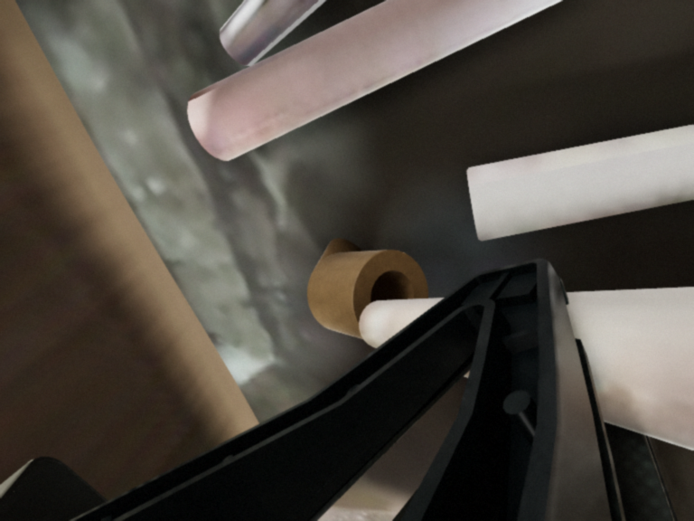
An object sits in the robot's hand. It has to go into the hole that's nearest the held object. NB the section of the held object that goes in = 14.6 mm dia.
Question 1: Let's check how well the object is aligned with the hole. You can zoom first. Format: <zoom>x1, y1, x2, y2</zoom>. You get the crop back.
<zoom>250, 240, 440, 430</zoom>
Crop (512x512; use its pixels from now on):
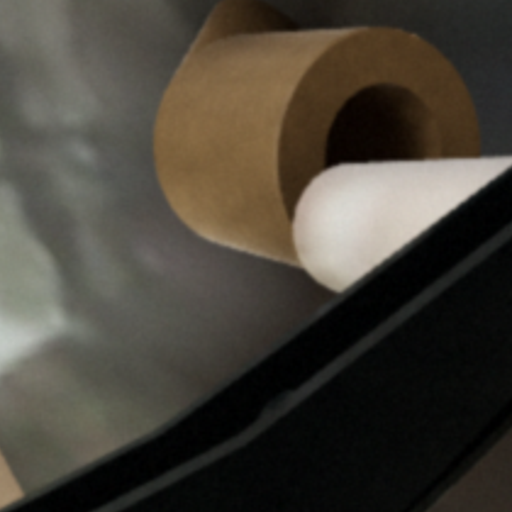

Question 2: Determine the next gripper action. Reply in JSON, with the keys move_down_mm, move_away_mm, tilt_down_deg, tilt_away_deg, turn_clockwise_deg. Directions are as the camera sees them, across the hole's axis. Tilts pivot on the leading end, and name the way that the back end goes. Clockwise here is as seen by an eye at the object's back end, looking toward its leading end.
{"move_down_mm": -8.4, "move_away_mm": 11.0, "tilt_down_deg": 3, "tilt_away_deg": 7, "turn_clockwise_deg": 0}

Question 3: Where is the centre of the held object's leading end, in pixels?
(347, 227)

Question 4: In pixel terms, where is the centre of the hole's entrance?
(384, 155)

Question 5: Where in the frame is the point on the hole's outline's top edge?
(395, 83)

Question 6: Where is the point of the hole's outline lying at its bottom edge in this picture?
(374, 228)

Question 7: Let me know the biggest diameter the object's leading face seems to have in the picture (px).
129

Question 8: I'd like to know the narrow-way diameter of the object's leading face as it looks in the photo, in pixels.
112

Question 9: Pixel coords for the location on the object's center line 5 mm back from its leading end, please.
(371, 230)

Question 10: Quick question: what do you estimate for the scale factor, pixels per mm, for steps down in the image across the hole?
8.5

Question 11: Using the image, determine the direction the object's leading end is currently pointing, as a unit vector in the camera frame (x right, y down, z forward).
[-0.41, 0.08, 0.91]

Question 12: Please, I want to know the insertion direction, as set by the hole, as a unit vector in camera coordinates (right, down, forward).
[-0.51, 0.01, 0.86]

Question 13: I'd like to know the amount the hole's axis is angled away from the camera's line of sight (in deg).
37

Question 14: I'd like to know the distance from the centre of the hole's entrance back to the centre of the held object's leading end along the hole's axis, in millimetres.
9.8

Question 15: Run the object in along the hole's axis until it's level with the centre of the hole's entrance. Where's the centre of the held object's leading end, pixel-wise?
(296, 216)

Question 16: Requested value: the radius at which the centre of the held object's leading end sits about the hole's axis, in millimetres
13.8

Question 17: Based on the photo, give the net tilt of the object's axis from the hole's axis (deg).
8
